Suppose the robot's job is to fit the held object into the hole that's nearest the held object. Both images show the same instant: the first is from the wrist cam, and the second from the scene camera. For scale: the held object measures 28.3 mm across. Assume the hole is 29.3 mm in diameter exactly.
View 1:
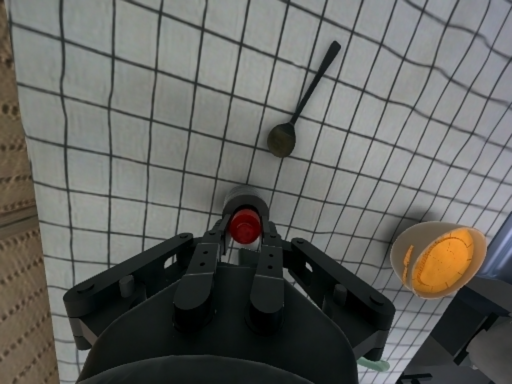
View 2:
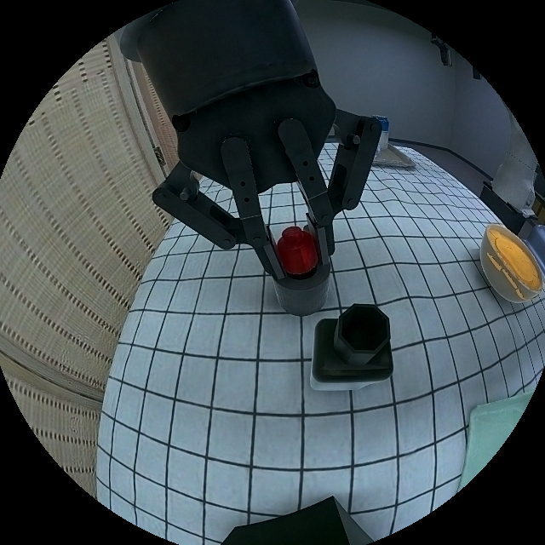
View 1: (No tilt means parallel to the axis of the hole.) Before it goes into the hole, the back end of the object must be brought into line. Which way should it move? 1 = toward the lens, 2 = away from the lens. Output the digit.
2
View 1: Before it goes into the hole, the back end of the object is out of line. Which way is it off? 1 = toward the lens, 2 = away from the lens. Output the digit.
1
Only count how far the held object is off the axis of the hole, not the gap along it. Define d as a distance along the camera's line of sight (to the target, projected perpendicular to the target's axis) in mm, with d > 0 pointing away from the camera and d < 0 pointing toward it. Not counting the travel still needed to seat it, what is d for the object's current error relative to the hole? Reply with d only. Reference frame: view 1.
2.6
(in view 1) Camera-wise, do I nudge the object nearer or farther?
nearer
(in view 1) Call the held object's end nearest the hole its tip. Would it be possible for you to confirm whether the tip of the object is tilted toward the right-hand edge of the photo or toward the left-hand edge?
It is tilted toward the right-hand edge.
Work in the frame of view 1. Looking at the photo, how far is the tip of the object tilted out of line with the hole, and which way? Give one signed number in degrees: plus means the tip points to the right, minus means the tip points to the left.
6.1°
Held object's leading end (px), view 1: (246, 222)
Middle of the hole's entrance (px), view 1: (246, 217)
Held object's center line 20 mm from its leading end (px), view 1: (245, 229)
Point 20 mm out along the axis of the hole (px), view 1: (247, 226)
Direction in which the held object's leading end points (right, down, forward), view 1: [0.00, -0.09, 1.00]
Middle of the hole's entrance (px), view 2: (300, 266)
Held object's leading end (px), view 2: (300, 262)
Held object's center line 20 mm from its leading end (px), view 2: (294, 242)
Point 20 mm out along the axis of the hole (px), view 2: (299, 248)
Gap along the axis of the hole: 7.6 mm
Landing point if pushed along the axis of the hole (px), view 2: (301, 268)
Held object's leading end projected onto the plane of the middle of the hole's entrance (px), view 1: (245, 219)
